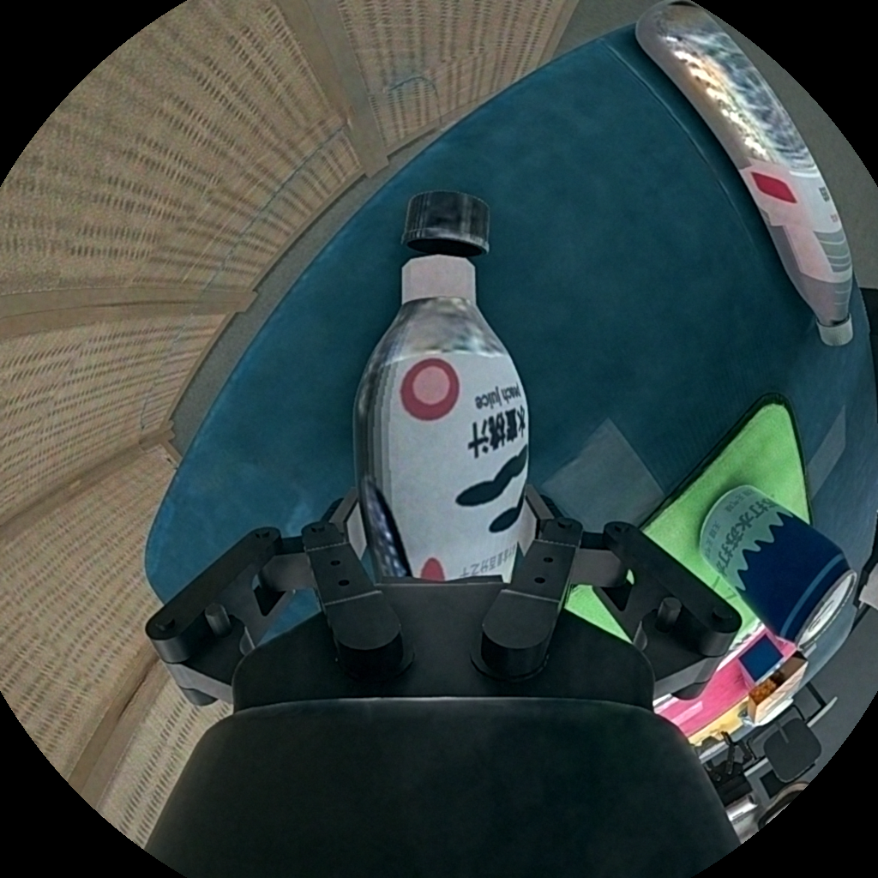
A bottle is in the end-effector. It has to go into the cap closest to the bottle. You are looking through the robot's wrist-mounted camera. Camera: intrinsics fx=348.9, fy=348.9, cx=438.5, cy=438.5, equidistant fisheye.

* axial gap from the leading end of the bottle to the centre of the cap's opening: 8 mm

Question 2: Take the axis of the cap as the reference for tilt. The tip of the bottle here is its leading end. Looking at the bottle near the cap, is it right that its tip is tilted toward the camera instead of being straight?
No
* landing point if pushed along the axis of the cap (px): [440, 248]
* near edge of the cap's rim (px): [446, 238]
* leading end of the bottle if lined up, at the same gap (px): [442, 266]
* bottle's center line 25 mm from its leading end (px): [439, 328]
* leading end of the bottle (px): [438, 266]

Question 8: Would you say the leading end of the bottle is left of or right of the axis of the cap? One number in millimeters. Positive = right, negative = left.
-2
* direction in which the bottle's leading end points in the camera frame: [-0.02, -0.98, -0.18]

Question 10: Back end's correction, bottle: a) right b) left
b

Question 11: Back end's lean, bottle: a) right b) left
a
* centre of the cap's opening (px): [444, 248]
